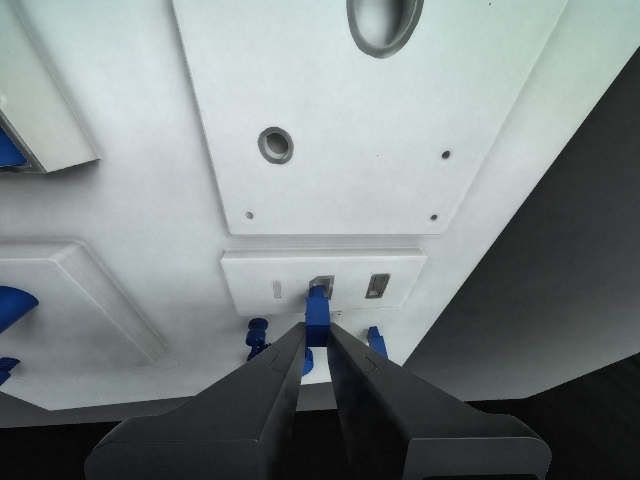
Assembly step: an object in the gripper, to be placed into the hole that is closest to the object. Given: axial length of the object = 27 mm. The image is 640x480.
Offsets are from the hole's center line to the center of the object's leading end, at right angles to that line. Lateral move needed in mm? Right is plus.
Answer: 3.8 mm
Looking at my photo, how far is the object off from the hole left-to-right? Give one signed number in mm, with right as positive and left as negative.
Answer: -3.8 mm
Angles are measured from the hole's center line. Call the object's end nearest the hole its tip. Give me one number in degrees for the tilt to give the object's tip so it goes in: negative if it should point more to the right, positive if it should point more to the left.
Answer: +4°
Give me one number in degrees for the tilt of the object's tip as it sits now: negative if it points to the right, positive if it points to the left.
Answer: -4°
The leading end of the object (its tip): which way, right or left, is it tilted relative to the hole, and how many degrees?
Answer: Right, 4°
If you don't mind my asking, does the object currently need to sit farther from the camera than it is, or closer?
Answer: closer
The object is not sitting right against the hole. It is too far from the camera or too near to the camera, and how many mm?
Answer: Too far from the camera, by 3.5 mm.
